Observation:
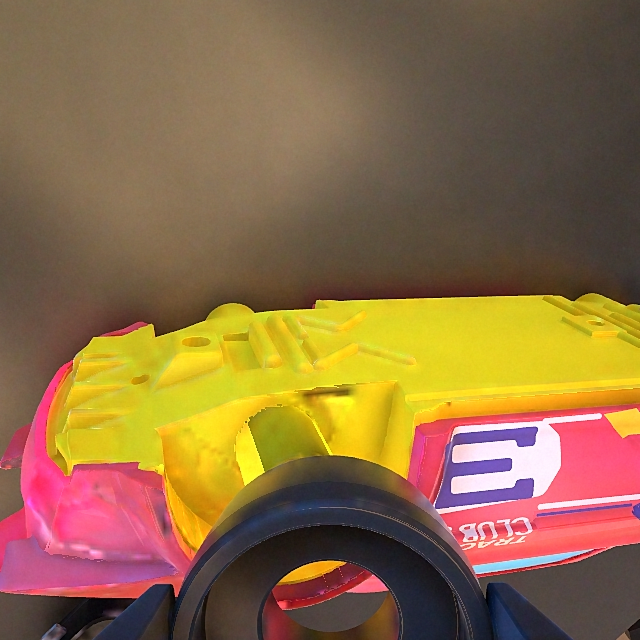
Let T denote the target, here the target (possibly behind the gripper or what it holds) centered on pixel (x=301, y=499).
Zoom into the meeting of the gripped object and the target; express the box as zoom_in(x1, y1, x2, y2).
zoom_in(140, 300, 480, 640)
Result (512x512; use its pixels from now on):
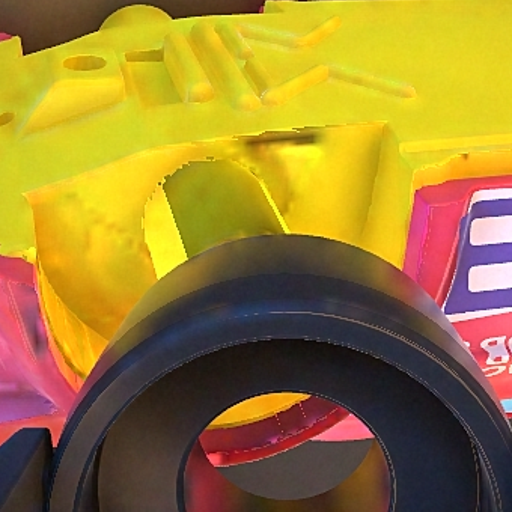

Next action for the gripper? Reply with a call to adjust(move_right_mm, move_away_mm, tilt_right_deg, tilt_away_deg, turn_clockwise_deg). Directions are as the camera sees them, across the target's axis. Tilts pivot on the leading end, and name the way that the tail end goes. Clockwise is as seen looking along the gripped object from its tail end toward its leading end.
adjust(0.2, -2.2, 11, 15, 0)
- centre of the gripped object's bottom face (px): [286, 413]
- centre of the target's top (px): [242, 300]
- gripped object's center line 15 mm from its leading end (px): [286, 490]
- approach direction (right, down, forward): [-0.25, -0.31, 0.92]
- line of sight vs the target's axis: 35.9°
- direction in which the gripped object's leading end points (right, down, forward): [0.01, -0.14, 0.99]
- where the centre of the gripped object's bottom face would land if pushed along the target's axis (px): [245, 313]
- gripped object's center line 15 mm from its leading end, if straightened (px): [325, 509]
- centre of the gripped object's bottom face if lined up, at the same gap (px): [282, 399]
